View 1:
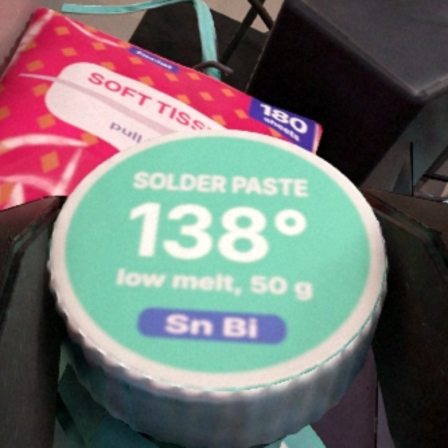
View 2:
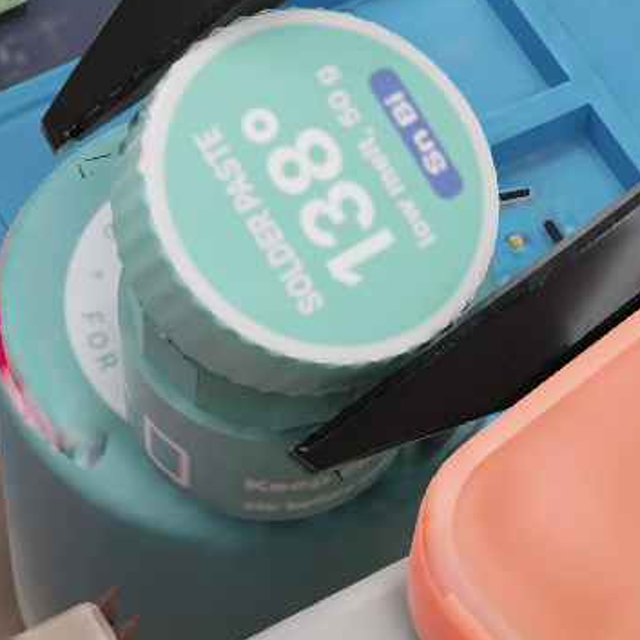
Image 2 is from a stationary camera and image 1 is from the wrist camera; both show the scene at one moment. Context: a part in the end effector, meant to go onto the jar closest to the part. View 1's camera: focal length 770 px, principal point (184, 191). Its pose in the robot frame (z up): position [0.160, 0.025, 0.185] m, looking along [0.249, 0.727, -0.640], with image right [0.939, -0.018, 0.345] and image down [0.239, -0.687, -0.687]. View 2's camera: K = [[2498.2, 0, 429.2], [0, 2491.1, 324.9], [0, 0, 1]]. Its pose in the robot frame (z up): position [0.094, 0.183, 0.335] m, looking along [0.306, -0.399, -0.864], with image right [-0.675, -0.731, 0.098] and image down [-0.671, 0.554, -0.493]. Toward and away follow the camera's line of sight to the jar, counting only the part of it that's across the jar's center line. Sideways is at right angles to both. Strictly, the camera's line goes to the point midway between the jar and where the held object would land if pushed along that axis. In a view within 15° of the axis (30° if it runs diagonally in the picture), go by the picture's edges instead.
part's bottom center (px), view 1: (214, 303)
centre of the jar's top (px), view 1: (193, 342)
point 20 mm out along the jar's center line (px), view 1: (255, 243)
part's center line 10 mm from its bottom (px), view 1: (216, 251)
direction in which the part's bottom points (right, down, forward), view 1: [0.01, 0.69, 0.73]
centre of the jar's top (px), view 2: (281, 258)
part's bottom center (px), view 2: (287, 218)
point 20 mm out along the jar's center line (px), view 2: (290, 154)
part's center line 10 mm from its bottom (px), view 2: (320, 189)
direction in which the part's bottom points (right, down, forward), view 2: [-0.37, 0.25, 0.89]
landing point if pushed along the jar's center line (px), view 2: (284, 260)
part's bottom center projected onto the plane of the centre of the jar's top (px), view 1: (190, 342)
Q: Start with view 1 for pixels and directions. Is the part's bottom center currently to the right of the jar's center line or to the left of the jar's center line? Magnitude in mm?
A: 0 mm
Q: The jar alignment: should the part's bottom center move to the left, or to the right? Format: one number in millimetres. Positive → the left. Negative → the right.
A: 0
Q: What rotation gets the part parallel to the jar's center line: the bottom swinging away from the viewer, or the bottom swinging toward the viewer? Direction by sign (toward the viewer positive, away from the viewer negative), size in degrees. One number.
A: 13
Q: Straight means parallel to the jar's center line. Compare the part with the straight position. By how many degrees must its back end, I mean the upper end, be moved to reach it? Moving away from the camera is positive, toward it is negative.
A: +13°
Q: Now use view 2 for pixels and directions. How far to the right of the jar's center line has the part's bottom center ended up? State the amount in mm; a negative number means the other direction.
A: 0
